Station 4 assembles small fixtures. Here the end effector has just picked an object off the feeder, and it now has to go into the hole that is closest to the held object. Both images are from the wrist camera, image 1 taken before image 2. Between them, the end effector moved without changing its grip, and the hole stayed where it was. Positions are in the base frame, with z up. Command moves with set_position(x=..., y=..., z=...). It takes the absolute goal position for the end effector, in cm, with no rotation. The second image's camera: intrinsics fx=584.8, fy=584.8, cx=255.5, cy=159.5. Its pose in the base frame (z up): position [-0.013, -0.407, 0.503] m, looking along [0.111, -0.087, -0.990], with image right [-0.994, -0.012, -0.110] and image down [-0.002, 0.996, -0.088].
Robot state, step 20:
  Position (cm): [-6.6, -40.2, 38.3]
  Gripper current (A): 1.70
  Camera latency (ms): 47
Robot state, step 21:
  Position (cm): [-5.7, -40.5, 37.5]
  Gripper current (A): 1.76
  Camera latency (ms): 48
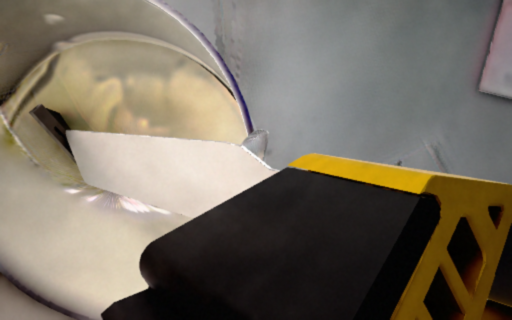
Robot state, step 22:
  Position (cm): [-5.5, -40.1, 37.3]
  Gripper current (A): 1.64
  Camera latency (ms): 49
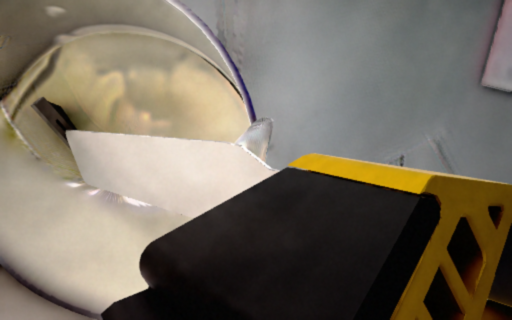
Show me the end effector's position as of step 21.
[-5.7, -40.5, 37.5]

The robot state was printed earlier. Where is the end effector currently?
[-5.5, -40.1, 37.3]

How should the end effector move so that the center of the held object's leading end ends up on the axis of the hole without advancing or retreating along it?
set_position(x=-5.7, y=-41.0, z=37.3)
